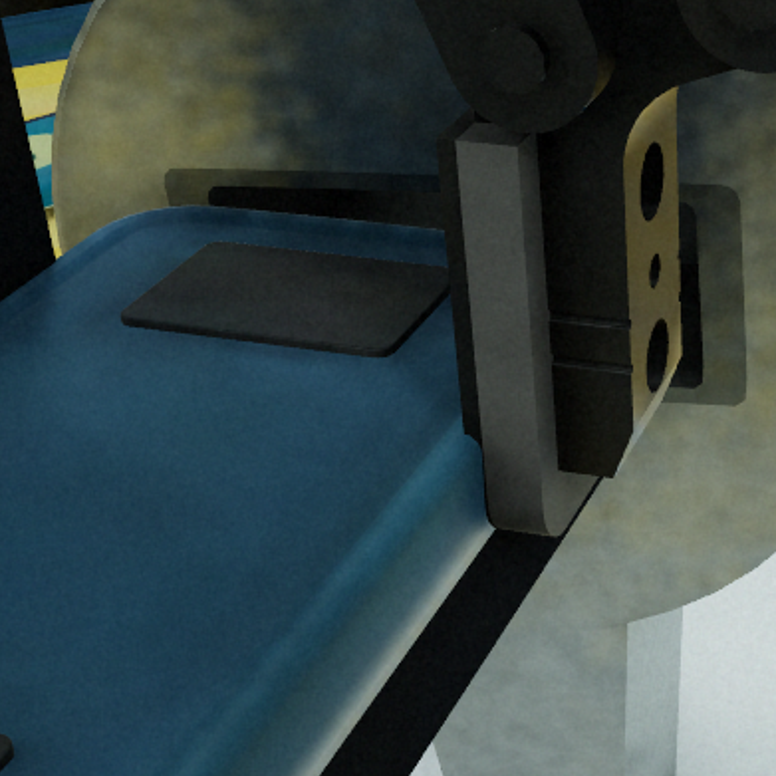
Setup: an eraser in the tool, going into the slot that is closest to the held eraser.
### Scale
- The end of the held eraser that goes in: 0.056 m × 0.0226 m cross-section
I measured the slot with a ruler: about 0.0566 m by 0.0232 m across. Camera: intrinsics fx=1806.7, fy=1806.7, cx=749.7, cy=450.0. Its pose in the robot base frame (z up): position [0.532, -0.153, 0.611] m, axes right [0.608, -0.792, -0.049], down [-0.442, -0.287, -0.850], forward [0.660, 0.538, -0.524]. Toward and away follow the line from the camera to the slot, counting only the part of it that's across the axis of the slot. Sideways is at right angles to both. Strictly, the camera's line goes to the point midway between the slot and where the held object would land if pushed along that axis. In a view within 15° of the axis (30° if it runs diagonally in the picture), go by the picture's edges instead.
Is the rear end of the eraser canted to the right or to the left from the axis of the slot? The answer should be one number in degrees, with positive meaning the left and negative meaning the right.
4.4
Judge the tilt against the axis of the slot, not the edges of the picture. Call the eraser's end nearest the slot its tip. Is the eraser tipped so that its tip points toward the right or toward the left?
Its tip points toward the right.
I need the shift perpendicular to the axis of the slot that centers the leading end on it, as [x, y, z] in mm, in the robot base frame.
[1.6, -3.2, -2.2]
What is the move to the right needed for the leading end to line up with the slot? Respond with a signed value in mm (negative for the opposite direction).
4.2
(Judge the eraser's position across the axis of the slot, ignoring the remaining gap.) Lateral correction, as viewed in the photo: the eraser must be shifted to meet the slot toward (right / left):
Right
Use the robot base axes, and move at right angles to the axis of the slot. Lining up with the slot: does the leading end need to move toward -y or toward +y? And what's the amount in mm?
-y, 3.2 mm
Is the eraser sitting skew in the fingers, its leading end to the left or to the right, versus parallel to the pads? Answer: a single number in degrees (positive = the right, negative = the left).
0.7
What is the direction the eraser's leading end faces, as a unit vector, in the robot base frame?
[0.93, 0.38, -0.02]
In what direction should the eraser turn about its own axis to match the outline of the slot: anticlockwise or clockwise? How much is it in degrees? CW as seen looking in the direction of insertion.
Anticlockwise, 2.0°
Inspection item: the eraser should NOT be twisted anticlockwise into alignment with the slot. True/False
False
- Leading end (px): [390, 313]
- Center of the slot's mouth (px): [457, 287]
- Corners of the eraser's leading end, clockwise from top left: [185, 196], [581, 240], [593, 429], [218, 379]
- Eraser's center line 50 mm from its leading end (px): [137, 569]
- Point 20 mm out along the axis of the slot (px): [395, 373]
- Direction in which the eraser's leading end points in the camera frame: [0.27, -0.50, 0.83]
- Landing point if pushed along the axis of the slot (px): [424, 268]
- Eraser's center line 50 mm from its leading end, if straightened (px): [183, 585]
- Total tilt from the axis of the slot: 4.8°
